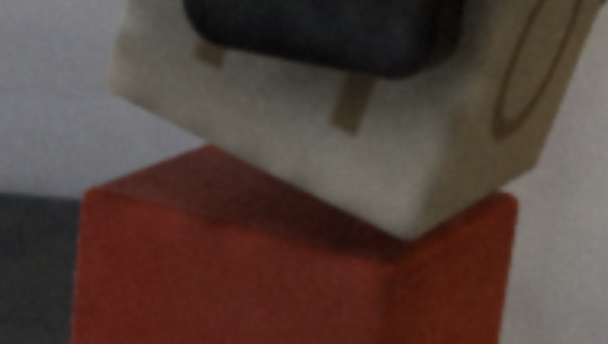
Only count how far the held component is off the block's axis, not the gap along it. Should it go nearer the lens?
Yes
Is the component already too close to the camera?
No
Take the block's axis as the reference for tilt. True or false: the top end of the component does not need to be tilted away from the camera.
False
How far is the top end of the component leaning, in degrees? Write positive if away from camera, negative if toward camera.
-5°
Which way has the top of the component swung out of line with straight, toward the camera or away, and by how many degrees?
Toward the camera, 5°
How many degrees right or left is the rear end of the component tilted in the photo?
12° right.
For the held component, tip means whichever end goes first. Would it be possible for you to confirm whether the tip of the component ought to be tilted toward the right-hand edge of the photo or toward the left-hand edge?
It ought to be tilted toward the right-hand edge.
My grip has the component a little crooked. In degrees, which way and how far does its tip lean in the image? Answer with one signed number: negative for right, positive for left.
12°
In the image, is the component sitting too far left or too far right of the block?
Right
